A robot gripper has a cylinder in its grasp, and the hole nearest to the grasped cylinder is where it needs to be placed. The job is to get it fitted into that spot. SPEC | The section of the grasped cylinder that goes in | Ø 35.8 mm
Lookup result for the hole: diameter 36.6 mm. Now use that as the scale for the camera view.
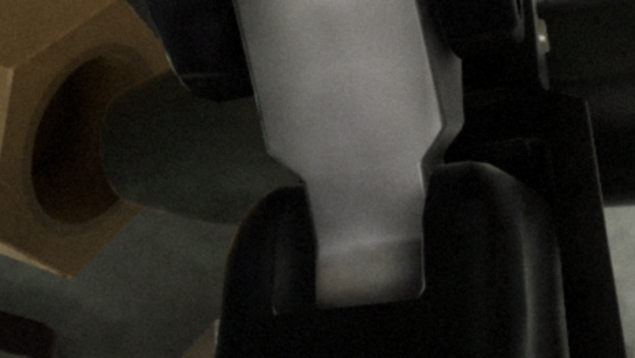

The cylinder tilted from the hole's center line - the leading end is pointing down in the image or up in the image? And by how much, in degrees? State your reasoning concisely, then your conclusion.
Leading end at [132, 147]
50 mm back along its center line: [353, 124]
If it were straight, that would be at [344, 212]
The difference has a component of 85.7 px up in the image
At about 5.12 px/mm, that's 85.7 / 5.12 = 16.7 mm
Its rear end leans asin(16.7 / 50) = 20° that way, so its leading end points down in the image
Answer: Down, 20°
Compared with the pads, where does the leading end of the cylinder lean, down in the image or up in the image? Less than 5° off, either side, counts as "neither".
neither
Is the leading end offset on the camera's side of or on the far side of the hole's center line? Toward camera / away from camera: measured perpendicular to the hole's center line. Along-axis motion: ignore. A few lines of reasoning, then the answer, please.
Leading end at [132, 147], hole at [96, 139]
Gap along the axis ≈ 5.6 mm
Pushed straight in, it lands at [110, 140]
Its miss has a component of 12.8 px away from the camera
Scale that way ≈ 2.89 px/mm
Offset = 12.8 / 2.89 = 4.4 mm
Answer: Far side
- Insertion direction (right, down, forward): [-0.93, -0.24, 0.29]
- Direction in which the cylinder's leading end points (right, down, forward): [-0.96, 0.10, 0.27]
